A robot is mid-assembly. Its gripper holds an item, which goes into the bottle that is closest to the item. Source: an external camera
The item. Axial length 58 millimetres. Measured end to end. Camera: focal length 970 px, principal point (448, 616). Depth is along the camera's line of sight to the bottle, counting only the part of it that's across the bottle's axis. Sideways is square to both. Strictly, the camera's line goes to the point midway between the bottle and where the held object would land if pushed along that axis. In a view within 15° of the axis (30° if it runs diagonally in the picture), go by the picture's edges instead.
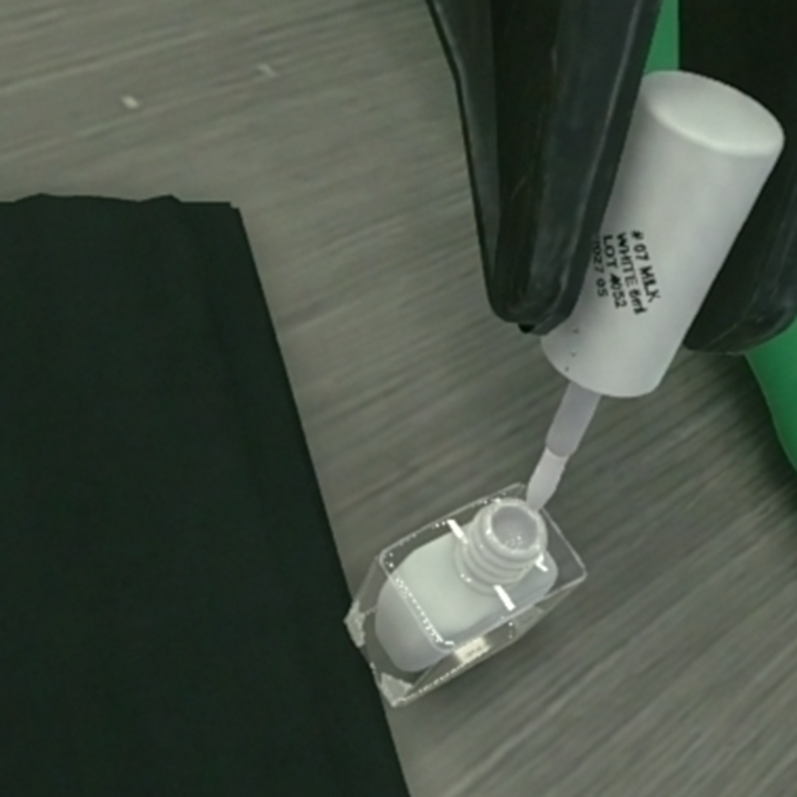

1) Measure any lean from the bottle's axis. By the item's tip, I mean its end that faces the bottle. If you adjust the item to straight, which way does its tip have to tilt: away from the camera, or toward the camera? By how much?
Away from the camera, 11 degrees

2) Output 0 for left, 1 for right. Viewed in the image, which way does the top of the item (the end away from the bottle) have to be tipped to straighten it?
1
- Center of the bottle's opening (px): (515, 527)
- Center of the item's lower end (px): (532, 506)
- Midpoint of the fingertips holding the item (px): (693, 272)
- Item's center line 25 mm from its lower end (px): (595, 368)
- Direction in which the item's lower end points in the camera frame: [-0.25, 0.60, 0.76]
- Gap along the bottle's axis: 0.65 cm
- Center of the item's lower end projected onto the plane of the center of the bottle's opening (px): (516, 526)
